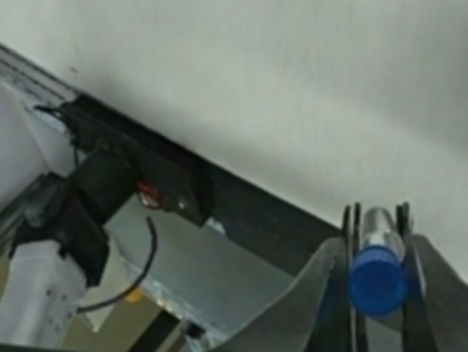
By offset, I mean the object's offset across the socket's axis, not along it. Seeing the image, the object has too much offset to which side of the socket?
The left
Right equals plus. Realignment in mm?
2 mm
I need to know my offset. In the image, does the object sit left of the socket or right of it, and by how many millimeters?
Left of it, 2 mm
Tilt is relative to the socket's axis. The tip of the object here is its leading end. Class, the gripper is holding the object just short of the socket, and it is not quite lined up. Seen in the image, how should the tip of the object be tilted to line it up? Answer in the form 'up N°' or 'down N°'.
down 7.7°
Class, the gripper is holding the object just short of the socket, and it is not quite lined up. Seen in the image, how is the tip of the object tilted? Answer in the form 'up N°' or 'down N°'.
up 7.7°
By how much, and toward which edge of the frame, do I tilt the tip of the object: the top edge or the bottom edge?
7.7° toward the bottom edge
